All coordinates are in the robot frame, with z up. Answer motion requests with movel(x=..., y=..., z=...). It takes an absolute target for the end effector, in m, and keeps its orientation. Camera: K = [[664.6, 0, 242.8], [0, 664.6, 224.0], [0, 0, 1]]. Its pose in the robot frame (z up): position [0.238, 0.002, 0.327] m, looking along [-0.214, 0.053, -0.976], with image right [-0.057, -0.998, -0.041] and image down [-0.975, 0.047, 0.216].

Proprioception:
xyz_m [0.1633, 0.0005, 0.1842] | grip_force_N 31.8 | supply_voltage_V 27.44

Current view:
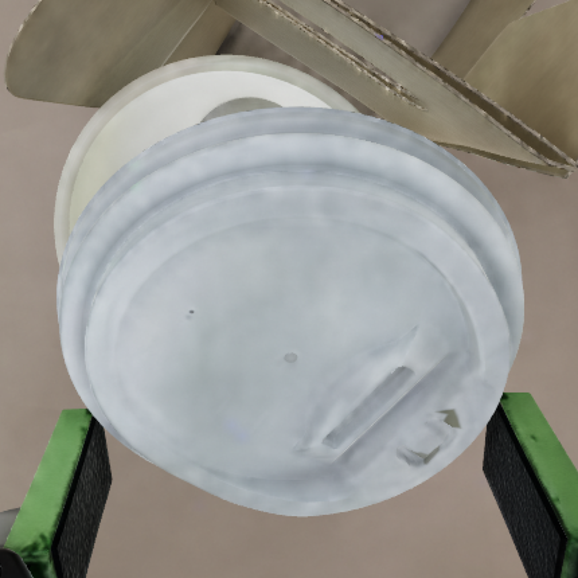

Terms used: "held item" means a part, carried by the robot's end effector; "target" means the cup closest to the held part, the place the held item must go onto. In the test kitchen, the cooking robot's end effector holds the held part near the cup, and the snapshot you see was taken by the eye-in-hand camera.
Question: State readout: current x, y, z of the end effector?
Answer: [0.1633, 0.0005, 0.1842]

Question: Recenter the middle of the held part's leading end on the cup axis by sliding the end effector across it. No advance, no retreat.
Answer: movel(x=0.1733, y=0.0134, z=0.1842)

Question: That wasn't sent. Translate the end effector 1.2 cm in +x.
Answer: movel(x=0.1753, y=0.0005, z=0.1842)
